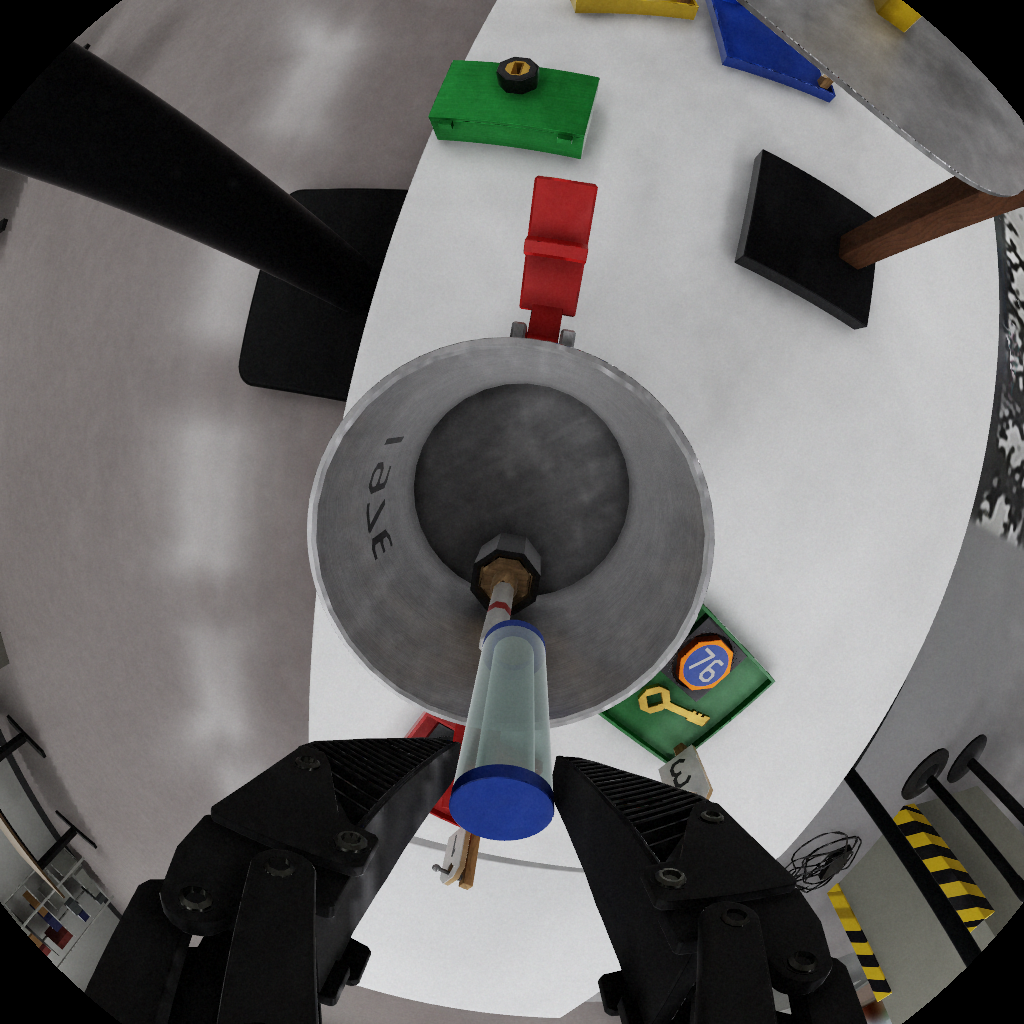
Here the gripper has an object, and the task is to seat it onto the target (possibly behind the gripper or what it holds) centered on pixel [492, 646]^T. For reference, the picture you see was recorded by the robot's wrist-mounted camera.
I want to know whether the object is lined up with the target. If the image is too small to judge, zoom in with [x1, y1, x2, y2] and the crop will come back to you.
[460, 580, 600, 720]
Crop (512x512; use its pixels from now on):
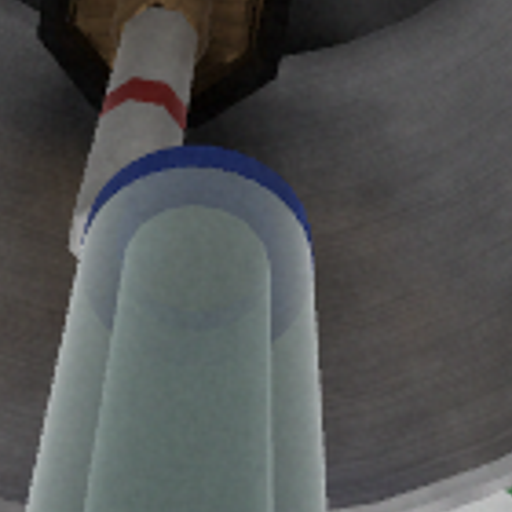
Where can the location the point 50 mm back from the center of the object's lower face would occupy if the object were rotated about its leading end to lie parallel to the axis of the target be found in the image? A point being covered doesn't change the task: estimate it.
[168, 493]
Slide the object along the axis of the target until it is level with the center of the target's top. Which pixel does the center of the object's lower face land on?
[198, 241]
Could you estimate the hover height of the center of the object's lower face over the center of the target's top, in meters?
0.0012 m
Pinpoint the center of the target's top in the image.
[117, 242]
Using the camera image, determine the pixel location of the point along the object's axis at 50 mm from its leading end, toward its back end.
[179, 489]
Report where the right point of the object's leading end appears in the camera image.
[310, 261]
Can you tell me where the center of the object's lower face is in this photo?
[197, 246]
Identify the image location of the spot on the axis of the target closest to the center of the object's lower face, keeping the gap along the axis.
[116, 247]
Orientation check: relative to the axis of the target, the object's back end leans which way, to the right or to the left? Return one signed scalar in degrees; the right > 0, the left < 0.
1
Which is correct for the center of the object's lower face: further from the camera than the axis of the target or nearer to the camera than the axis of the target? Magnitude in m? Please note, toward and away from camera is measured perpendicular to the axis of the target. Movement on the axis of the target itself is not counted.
nearer, 0.0020 m
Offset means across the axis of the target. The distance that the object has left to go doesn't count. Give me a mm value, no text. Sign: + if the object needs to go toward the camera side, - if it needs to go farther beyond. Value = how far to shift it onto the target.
-2.0
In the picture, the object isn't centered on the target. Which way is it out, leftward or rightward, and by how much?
Rightward, 9.8 mm
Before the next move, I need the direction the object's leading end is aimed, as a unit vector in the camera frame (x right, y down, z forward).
[0.04, -0.19, 0.98]
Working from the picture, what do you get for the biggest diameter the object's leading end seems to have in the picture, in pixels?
228 px
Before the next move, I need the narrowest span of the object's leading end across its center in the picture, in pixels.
196 px
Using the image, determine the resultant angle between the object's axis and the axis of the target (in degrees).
1°
